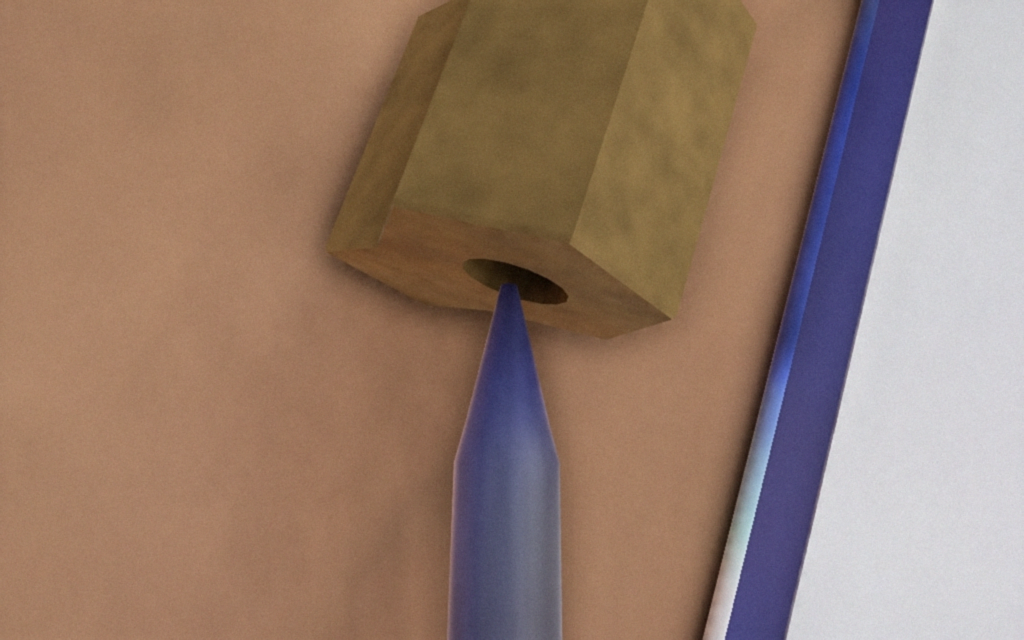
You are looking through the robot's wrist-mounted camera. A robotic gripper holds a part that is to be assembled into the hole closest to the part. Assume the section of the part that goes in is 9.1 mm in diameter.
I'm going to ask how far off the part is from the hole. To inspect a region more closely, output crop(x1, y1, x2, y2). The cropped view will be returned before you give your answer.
crop(200, 150, 690, 640)
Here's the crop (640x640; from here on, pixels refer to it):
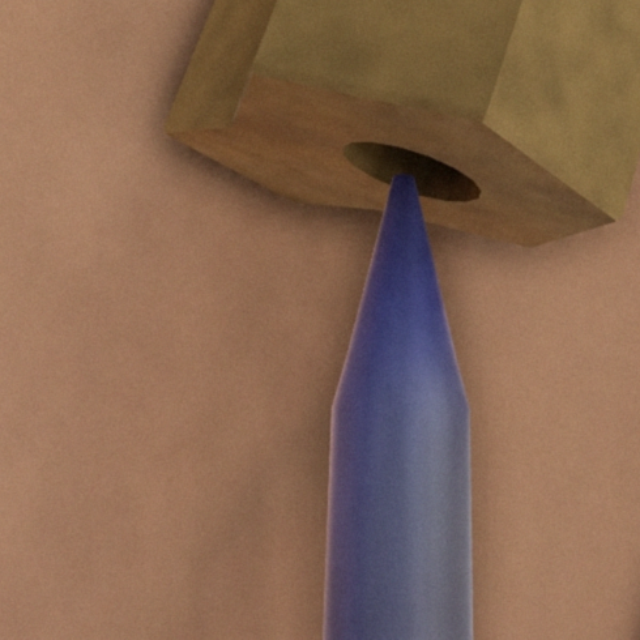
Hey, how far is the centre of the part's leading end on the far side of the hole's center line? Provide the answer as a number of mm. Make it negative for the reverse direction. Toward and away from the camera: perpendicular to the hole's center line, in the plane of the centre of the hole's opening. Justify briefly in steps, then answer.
Leading end at (403, 176), hole at (411, 173)
Gap along the axis ≈ 0.9 mm
Pushed straight in, it lands at (407, 164)
Its miss has a component of 7.0 px nearer to the camera
Scale that way ≈ 3.94 px/mm
Offset = 7.0 / 3.94 = 1.8 mm
Final answer: -1.8
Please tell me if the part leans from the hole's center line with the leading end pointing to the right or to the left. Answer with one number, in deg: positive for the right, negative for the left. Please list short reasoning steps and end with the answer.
Leading end at (403, 176)
20 mm back along its center line: (399, 473)
If it were straight, that would be at (308, 458)
The difference has a component of 91.3 px to the right
At about 15.33 px/mm, that's 91.3 / 15.33 = 6.0 mm
Its rear end leans asin(6.0 / 20) = 17° that way, so its leading end points to the left
Final answer: -17
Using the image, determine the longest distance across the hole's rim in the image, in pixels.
145 px
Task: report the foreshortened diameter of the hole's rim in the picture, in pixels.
40 px
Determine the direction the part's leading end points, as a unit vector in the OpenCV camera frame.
[0.01, -0.98, 0.20]
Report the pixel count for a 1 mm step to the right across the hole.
14.0
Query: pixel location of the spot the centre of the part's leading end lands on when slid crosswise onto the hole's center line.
(407, 185)
